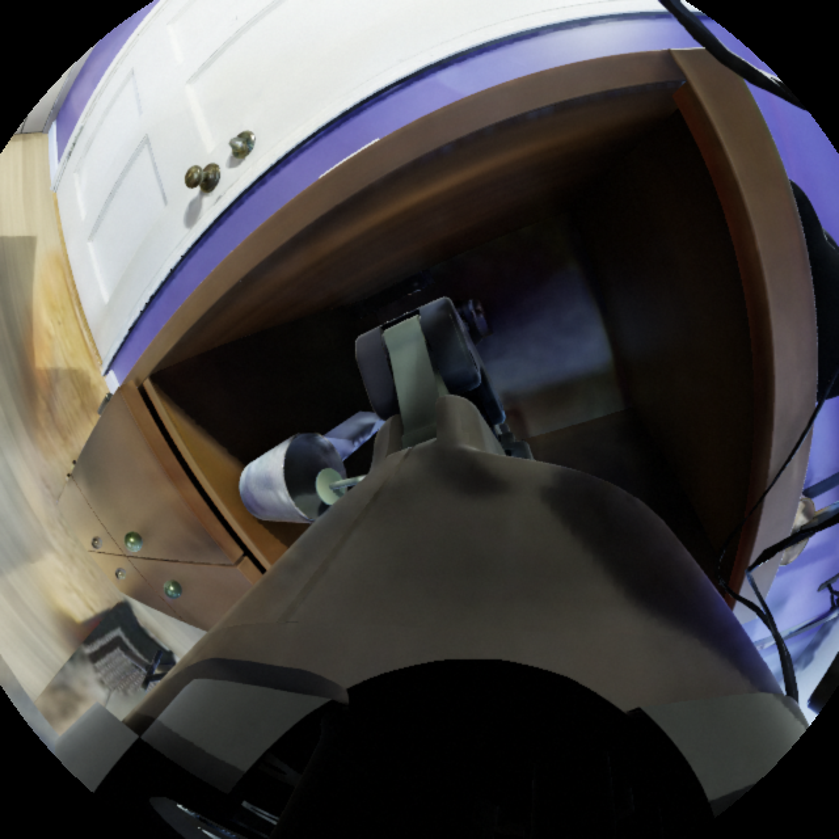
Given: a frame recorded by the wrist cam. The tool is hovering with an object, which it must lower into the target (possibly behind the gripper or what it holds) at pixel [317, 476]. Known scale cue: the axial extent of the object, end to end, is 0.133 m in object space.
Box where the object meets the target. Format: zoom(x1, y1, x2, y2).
zoom(210, 380, 410, 580)
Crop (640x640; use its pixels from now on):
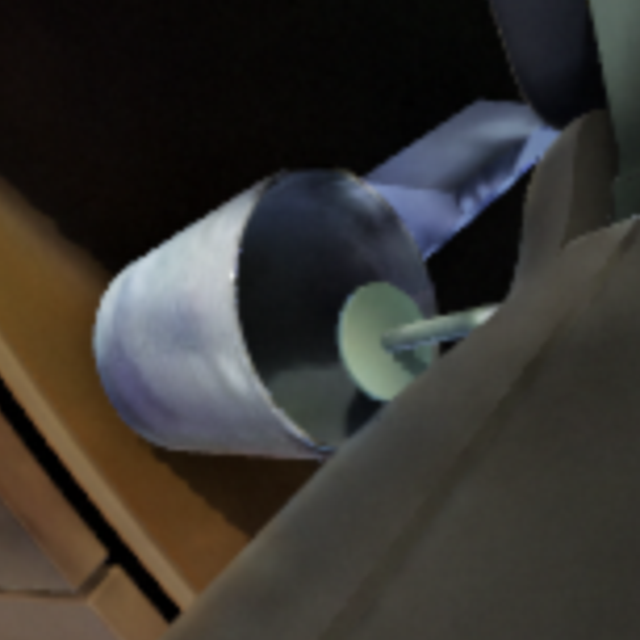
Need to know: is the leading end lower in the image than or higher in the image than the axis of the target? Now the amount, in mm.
9.2 mm lower
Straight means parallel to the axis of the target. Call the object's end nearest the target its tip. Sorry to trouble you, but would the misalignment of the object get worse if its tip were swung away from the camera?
Yes
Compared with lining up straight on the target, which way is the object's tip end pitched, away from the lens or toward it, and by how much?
Away from the lens, 6°
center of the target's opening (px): (345, 308)
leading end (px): (382, 342)
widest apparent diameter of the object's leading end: 119 px
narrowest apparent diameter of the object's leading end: 86 px
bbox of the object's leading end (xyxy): [336, 284, 425, 401]
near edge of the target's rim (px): (242, 331)
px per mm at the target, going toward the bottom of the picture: 4.5
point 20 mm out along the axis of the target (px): (410, 291)
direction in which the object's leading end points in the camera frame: [-0.82, 0.27, 0.50]
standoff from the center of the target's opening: 9.8 mm
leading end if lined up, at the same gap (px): (376, 300)
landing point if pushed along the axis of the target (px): (351, 349)
